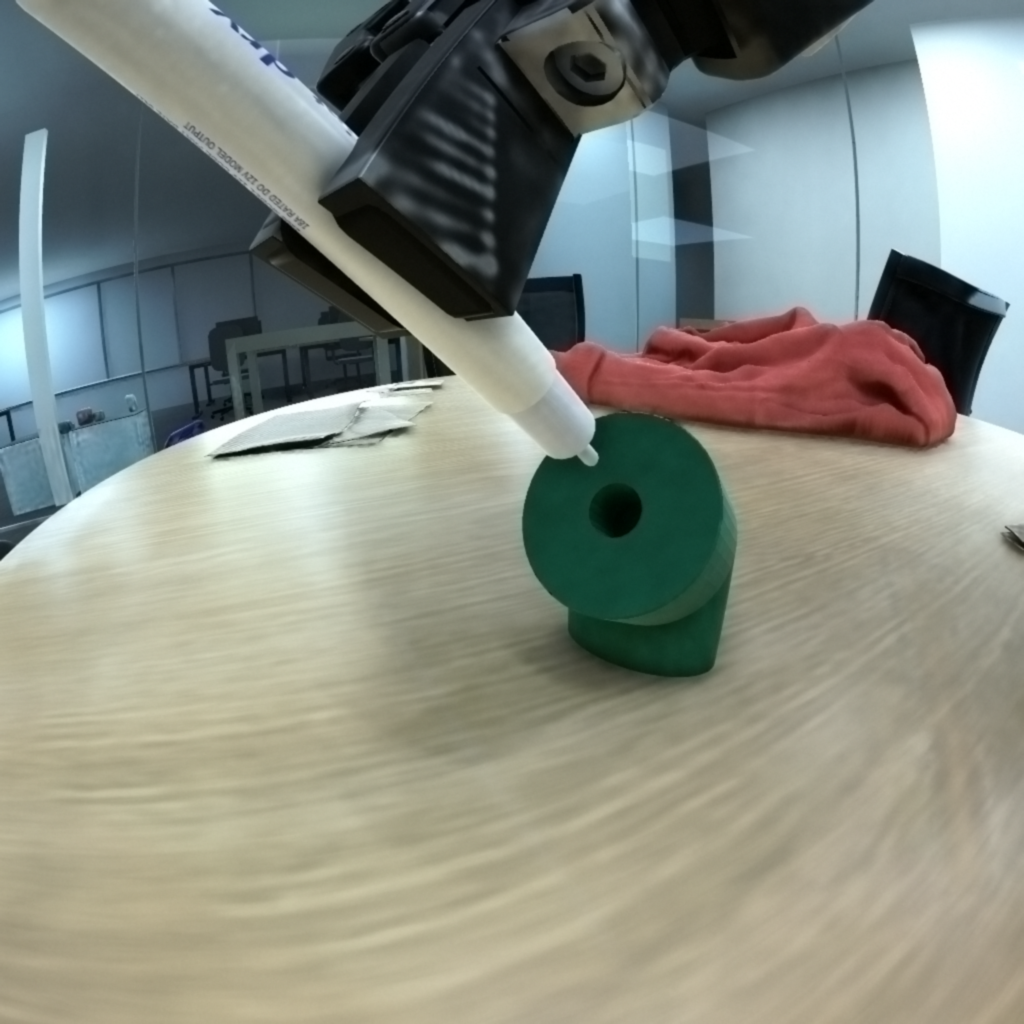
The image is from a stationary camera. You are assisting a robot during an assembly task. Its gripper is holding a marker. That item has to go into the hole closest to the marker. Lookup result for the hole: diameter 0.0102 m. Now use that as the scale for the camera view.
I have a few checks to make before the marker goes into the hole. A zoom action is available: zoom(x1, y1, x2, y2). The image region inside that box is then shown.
zoom(450, 300, 700, 550)
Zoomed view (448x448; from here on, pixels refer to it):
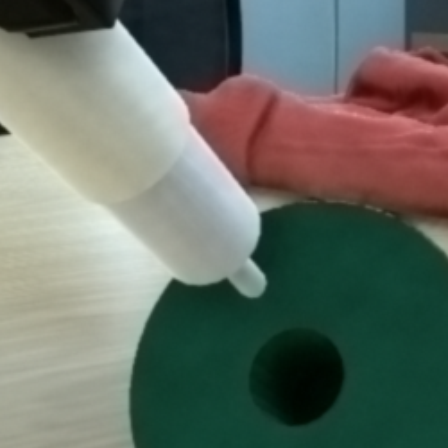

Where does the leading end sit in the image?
(257, 289)

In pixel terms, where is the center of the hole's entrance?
(295, 376)

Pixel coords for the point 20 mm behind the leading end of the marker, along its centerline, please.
(158, 178)

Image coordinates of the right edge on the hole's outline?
(343, 368)

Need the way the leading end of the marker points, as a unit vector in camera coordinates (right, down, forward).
[0.52, 0.37, 0.77]

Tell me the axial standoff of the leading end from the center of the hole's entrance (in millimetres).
7

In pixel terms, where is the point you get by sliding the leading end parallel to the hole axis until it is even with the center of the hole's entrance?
(283, 312)

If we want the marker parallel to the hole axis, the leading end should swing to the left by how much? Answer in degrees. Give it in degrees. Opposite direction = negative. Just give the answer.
1

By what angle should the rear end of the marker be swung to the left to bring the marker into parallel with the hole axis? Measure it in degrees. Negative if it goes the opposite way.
-1

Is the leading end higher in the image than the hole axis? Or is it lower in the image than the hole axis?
higher

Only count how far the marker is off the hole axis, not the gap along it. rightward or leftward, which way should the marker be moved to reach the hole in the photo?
rightward

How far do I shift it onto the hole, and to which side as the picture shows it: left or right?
1 mm to the right

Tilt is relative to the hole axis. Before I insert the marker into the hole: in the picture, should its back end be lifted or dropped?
Dropped

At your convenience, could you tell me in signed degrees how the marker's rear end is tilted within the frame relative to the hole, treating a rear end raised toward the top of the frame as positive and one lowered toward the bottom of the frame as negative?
+8°
